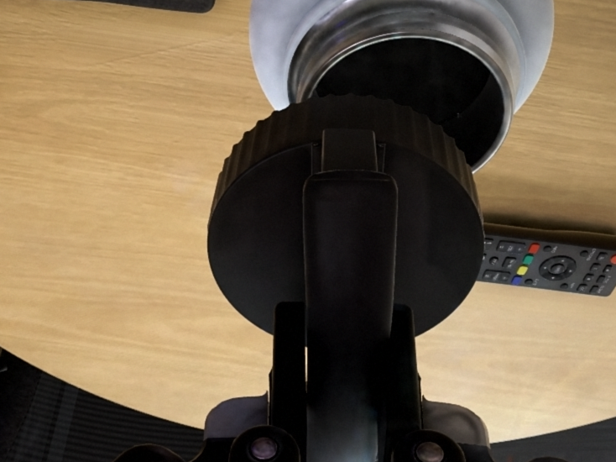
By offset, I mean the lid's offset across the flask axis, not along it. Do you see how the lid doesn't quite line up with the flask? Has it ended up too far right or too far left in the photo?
It's ended up too far left.

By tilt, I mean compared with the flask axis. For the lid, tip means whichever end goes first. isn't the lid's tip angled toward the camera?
no

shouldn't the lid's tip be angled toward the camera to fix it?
yes

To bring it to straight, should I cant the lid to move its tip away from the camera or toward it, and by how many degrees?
Tip toward the camera, 9.0°

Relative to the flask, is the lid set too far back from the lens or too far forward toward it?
Too far back from the lens, 8.5 mm.
